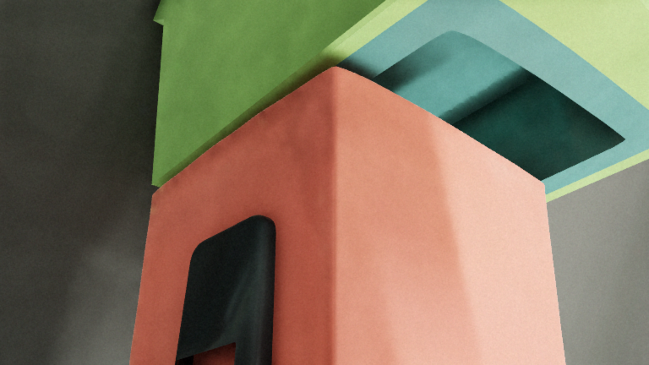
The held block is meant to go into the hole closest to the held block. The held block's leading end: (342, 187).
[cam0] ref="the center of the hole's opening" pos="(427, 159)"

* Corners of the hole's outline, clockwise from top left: (229, 177), (463, 14), (628, 141), (407, 241)
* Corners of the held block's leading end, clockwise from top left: (146, 193), (343, 49), (545, 182), (341, 266)
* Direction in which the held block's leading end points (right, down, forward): [0.01, -0.86, 0.51]
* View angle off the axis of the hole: 60°
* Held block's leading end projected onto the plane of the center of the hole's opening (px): (340, 166)
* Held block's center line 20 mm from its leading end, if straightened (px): (350, 271)
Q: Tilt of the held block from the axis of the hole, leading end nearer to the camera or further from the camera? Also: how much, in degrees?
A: Further, 2°
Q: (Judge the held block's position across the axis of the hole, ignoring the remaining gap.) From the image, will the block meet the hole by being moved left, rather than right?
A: No
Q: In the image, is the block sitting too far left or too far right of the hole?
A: Left
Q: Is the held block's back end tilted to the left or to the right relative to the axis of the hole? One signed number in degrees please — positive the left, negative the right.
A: 4
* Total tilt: 5°
